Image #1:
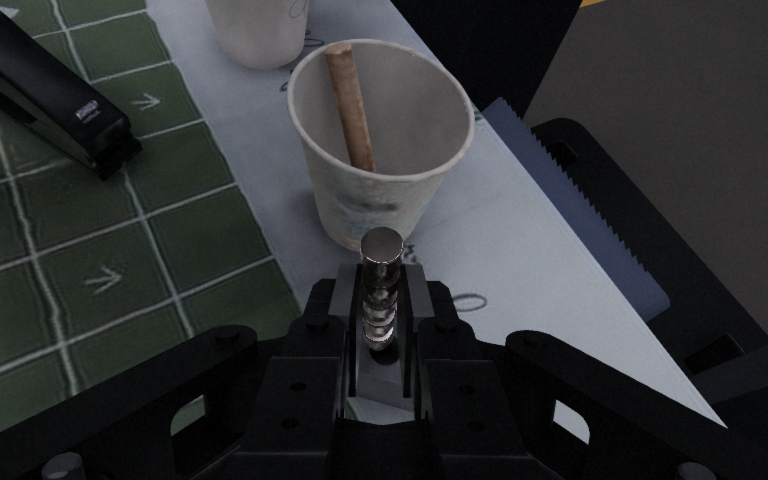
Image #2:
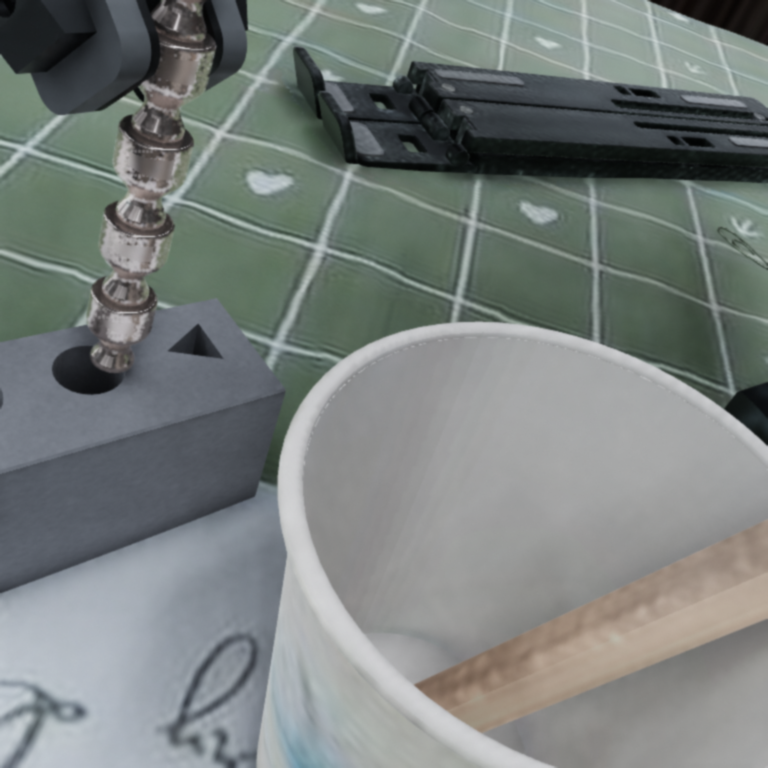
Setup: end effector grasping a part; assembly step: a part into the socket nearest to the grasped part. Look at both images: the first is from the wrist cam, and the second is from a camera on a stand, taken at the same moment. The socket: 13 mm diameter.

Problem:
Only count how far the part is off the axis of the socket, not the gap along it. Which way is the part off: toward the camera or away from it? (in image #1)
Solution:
Away from the camera, 1 mm.

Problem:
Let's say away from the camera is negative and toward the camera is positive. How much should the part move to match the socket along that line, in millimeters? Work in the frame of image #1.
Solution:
+1 mm

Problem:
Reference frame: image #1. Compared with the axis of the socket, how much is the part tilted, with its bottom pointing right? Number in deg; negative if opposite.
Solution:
5

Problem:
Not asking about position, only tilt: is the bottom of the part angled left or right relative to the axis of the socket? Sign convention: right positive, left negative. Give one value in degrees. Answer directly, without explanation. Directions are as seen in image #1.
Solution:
5

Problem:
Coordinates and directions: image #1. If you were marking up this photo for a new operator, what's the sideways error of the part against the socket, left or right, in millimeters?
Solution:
Left, 4 mm
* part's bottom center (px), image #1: [378, 341]
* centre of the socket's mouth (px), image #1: [385, 349]
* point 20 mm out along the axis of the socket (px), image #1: [392, 332]
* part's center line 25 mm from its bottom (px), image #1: [379, 318]
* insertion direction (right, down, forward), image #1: [-0.12, 0.48, 0.87]
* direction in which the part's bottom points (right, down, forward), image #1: [-0.02, 0.49, 0.87]
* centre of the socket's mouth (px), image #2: [89, 369]
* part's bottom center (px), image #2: [111, 360]
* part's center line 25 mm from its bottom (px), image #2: [133, 250]
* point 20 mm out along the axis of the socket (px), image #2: [94, 287]
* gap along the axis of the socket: 2 mm
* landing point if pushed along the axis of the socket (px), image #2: [110, 369]
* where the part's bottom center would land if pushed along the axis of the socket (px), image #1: [377, 343]

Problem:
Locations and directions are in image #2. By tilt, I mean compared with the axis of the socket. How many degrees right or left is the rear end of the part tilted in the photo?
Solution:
4° right.

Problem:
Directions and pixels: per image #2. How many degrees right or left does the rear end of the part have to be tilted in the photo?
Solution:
4° left.
